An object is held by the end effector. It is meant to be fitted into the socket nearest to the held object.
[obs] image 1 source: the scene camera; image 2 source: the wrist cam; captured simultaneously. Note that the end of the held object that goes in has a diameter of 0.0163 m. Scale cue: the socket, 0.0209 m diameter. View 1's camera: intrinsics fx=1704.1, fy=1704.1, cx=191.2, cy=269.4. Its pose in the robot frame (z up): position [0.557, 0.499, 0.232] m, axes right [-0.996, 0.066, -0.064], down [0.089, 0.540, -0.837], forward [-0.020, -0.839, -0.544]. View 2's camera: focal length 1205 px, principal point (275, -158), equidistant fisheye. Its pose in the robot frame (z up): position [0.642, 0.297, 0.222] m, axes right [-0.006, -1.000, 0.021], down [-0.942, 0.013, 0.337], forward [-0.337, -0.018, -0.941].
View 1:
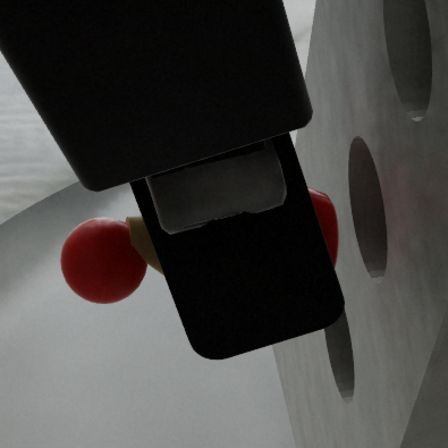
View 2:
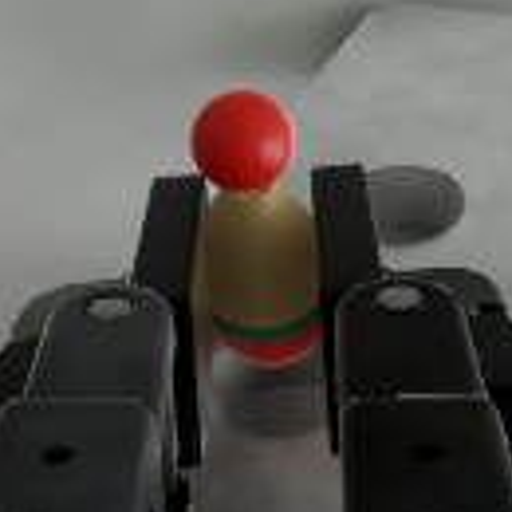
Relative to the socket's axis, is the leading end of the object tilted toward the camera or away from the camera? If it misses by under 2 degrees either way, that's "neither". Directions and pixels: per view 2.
away
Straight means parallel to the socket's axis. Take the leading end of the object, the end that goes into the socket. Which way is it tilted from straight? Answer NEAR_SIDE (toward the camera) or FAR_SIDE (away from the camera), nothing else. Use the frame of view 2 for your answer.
FAR_SIDE
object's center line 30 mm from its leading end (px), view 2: (246, 172)
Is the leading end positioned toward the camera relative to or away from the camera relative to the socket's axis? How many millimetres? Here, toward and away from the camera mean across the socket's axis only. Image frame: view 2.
away, 3 mm
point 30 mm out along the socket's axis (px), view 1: (158, 240)
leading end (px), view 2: (273, 332)
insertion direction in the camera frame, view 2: [0.12, 0.93, 0.34]
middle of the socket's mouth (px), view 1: (367, 209)
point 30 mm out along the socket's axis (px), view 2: (252, 203)
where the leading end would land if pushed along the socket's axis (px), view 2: (278, 362)
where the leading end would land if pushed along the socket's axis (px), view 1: (368, 231)
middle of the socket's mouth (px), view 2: (281, 380)
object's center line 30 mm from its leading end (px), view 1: (119, 239)
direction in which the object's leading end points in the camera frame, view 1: [0.98, -0.01, 0.19]
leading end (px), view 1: (328, 237)
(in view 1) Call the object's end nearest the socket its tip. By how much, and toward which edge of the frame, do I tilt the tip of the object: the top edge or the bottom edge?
8° toward the top edge
